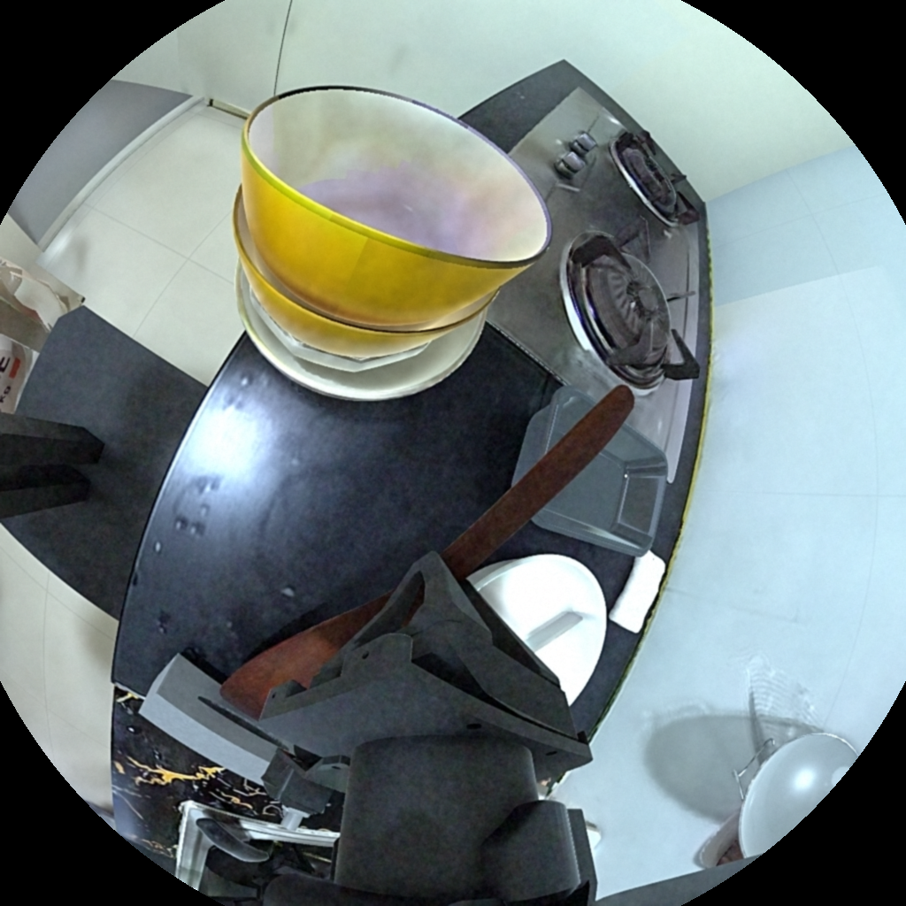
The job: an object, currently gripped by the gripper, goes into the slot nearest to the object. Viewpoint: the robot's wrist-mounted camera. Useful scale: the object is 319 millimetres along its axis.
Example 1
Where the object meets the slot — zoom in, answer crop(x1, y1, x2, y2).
crop(130, 420, 600, 890)
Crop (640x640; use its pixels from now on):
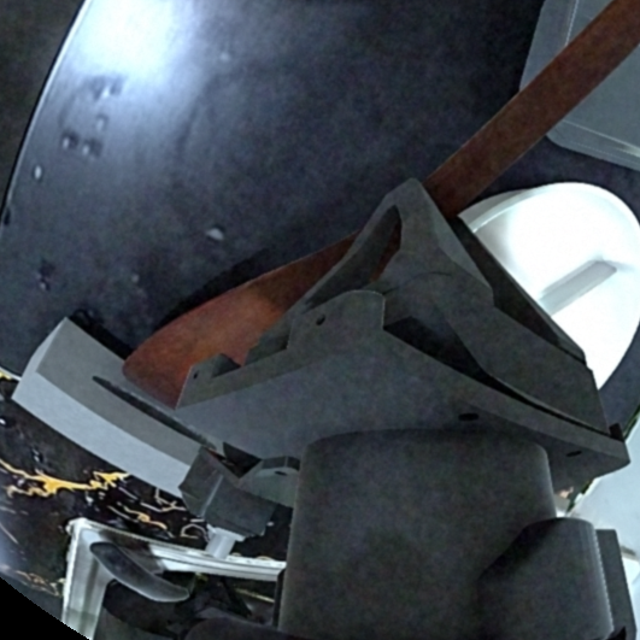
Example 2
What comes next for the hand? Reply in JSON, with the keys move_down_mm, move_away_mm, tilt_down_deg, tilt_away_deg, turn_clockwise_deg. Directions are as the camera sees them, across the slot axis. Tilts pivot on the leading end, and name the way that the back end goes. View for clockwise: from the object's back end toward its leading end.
{"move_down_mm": -2.4, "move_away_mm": -4.2, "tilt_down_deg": 1, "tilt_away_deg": 0, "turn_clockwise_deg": 0}
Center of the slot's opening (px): (157, 413)
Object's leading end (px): (172, 409)
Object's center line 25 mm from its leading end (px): (196, 392)
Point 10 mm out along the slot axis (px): (165, 407)
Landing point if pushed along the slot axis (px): (164, 413)
